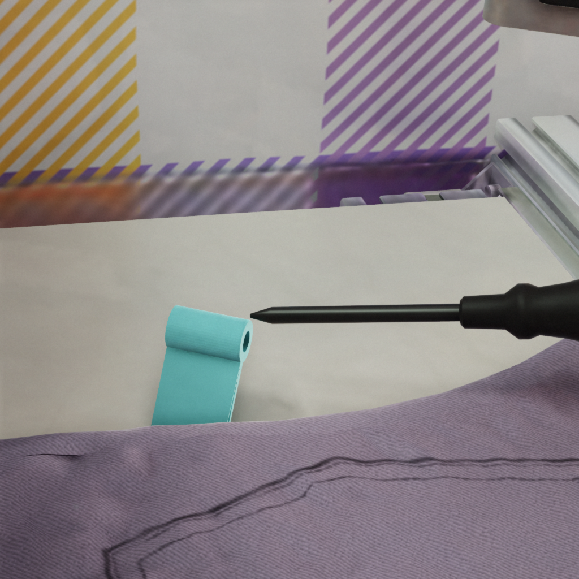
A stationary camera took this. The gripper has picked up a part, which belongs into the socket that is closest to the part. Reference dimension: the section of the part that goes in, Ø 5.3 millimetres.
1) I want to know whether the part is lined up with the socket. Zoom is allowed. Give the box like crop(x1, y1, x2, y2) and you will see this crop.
crop(220, 260, 360, 400)
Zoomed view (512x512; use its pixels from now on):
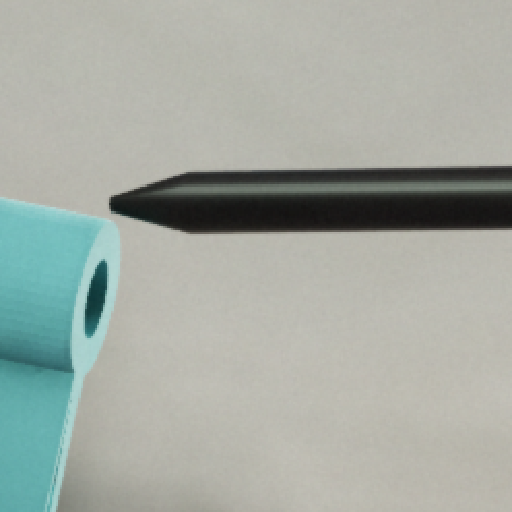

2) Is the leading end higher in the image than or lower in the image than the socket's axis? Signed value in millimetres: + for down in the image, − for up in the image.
-8.2

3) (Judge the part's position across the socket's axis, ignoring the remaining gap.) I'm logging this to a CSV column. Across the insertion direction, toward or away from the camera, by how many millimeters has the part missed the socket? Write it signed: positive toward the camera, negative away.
2.5

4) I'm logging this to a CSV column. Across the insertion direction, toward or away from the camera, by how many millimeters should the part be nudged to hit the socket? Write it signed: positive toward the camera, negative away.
-2.5

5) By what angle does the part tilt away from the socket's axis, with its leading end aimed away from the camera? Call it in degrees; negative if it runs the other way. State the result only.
+4

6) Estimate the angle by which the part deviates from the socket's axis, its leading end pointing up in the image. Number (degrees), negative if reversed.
-12
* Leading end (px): x=112, y=204
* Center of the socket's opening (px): x=96, y=299
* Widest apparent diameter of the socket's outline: 80 px
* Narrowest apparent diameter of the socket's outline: 19 px
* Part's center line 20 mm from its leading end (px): x=339, y=200
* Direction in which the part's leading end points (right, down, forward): [-0.96, 0.02, 0.27]
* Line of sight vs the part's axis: 73 degrees
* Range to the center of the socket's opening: 40.7 cm
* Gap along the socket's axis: 0.3 mm
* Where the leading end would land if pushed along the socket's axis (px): x=108, y=203
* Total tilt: 12 degrees
